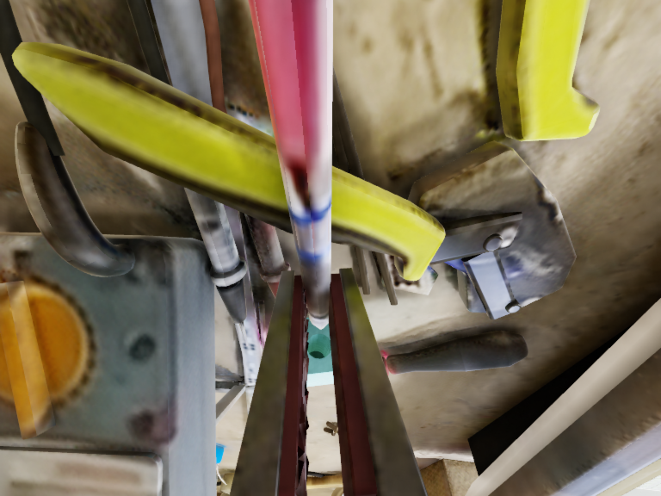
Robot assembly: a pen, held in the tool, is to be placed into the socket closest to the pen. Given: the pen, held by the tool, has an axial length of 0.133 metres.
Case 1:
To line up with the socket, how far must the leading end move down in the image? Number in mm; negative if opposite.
6

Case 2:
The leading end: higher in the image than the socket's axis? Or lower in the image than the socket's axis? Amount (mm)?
6 mm higher

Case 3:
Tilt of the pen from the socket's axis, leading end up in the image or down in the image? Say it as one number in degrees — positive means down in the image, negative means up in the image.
2

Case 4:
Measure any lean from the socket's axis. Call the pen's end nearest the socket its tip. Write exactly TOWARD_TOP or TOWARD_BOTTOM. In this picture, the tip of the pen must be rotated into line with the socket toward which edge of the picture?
TOWARD_TOP

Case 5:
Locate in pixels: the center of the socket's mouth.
(319, 345)

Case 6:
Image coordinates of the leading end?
(320, 327)

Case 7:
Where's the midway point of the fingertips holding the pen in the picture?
(318, 300)

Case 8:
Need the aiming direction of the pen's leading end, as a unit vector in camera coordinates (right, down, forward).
[0.00, 0.60, 0.80]

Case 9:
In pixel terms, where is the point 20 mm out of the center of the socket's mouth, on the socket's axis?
(322, 331)

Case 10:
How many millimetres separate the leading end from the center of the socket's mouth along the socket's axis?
Hard to tell when looking along the axis: roughly 0 to 9 mm. A look from the side would settle it.

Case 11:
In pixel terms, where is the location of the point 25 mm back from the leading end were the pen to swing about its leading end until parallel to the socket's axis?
(326, 302)

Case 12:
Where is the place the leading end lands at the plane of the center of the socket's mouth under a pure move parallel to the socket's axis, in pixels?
(320, 331)
